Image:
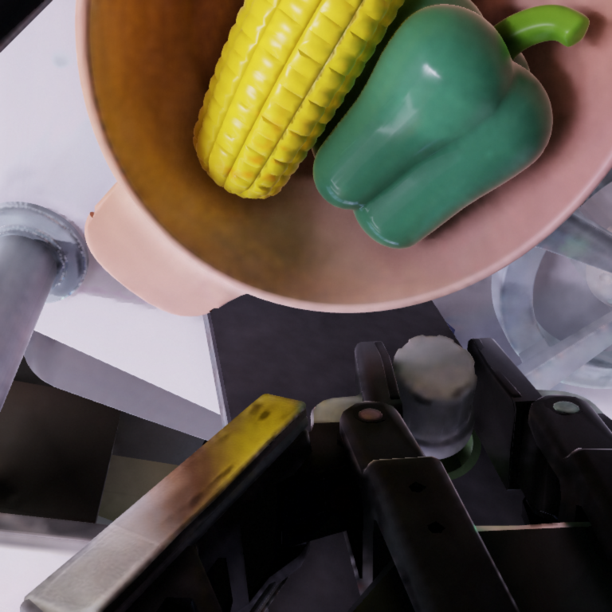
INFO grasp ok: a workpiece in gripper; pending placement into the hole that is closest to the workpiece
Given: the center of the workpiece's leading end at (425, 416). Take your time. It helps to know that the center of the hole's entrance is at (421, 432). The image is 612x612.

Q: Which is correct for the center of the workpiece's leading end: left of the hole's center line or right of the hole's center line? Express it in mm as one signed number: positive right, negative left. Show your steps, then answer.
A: Leading end at (425, 416), hole at (421, 432)
Gap along the axis ≈ 6.3 mm
Pushed straight in, it lands at (421, 432)
Its miss has a component of 0.5 px right
Scale that way ≈ 3.77 px/mm
Offset = 0.5 / 3.77 = 0.1 mm
Final answer: 0.1
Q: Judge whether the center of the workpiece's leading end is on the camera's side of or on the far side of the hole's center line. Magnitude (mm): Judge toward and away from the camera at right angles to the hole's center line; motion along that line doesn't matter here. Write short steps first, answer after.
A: Leading end at (425, 416), hole at (421, 432)
Gap along the axis ≈ 6.3 mm
Pushed straight in, it lands at (421, 432)
Its miss has a component of 0.2 px away from the camera
Scale that way ≈ 2.73 px/mm
Offset = 0.2 / 2.73 = 0.1 mm
Final answer: Far side, 0.1 mm
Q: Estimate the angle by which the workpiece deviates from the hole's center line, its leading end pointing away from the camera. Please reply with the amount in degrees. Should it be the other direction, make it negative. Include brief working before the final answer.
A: If it were straight, the workpiece would be seen about 44° from end-on
It's seen about 29° from end-on
Its rear end leans 44 - 29 = 15° towards the camera, so its leading end points away from the camera
Final answer: 15
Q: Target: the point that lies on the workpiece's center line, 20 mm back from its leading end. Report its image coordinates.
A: (433, 377)
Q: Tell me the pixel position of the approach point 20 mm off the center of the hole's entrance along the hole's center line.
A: (433, 379)
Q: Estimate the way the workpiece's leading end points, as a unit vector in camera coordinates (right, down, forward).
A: [0.05, 0.61, 0.79]
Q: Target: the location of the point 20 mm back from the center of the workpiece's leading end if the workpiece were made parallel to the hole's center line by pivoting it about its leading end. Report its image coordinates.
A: (437, 360)
